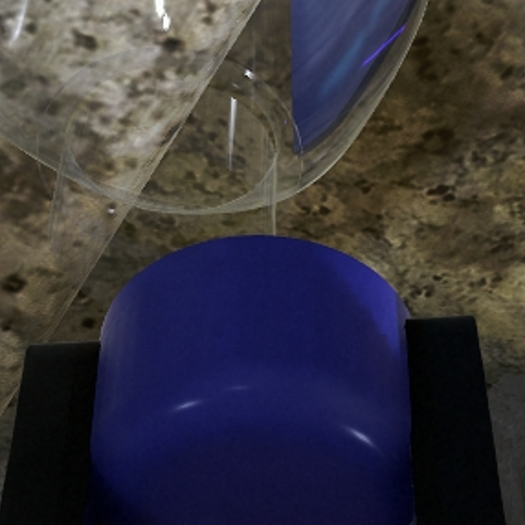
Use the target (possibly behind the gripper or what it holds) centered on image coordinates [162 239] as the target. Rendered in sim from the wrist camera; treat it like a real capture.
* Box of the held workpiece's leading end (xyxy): [101, 232, 416, 454]
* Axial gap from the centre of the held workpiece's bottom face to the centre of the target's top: 20.8 mm
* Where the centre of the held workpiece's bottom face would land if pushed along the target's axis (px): (261, 213)
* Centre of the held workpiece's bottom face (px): (258, 351)
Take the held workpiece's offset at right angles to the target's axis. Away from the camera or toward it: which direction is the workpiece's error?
Toward the camera.
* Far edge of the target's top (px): (159, 319)
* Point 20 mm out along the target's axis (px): (148, 371)
